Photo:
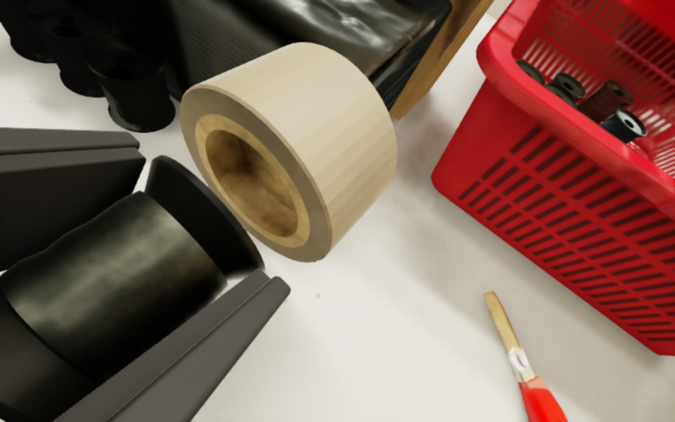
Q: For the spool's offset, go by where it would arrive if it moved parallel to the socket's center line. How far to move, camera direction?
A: 7 mm away from the camera.
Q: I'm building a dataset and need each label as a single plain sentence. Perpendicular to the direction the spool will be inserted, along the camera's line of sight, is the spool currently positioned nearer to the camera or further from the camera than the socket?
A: It is positioned nearer to the camera.
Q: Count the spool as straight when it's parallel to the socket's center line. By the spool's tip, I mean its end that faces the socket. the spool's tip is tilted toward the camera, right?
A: yes
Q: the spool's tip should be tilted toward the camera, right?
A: no
